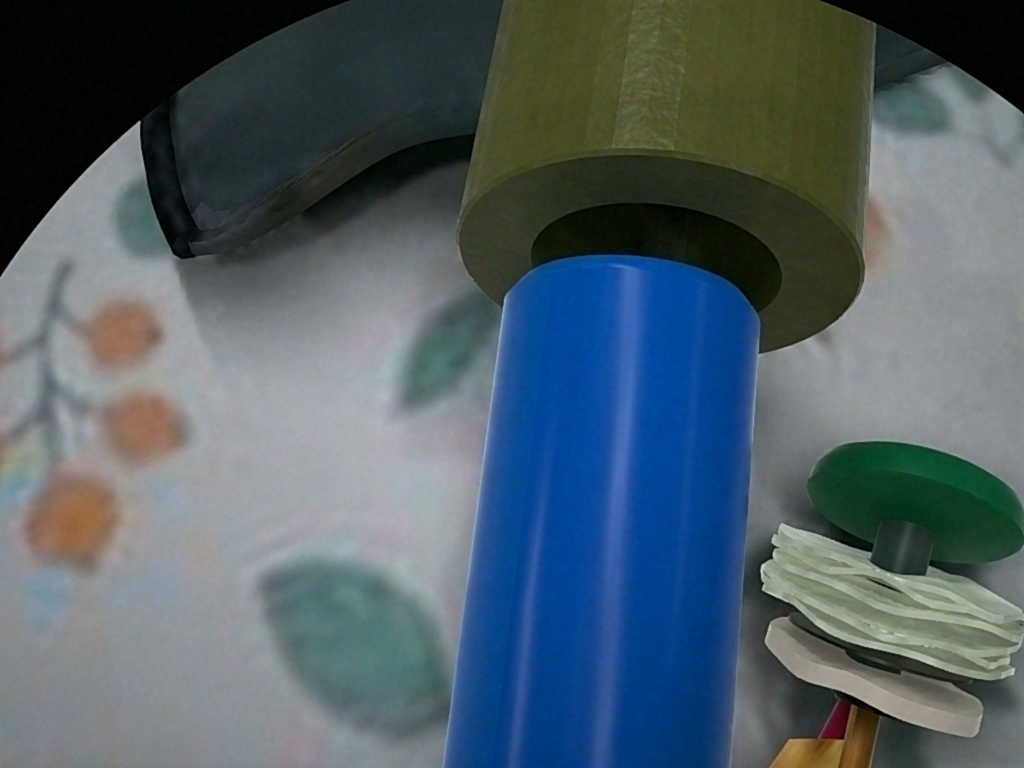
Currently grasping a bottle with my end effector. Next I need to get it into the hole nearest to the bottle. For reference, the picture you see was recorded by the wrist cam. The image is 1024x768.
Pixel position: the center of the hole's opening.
(654, 272)
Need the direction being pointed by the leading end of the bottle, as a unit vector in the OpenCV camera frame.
[0.12, -0.96, 0.27]
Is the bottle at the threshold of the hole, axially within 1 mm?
No
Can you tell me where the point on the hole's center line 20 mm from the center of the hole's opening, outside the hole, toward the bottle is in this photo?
(638, 399)
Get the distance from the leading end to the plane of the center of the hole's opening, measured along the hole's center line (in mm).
6.8
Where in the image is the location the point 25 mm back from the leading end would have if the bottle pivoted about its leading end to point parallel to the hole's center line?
(609, 467)
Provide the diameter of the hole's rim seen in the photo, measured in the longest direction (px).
252
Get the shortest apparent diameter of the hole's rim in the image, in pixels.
126
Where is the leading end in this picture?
(632, 298)
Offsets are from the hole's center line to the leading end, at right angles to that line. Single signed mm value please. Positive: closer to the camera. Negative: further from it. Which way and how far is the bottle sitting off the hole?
4.1
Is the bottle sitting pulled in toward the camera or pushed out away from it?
Pulled in toward the camera, 4.1 mm.
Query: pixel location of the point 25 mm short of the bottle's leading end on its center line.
(614, 475)
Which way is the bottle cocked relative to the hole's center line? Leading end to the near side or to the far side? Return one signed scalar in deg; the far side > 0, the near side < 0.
-8
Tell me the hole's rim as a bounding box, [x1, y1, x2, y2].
[530, 202, 781, 330]
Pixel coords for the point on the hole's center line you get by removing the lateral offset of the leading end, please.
(649, 314)
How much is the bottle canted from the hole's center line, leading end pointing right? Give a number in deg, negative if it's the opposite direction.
-2
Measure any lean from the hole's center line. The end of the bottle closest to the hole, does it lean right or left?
It leans left.
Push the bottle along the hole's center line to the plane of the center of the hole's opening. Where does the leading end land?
(638, 255)
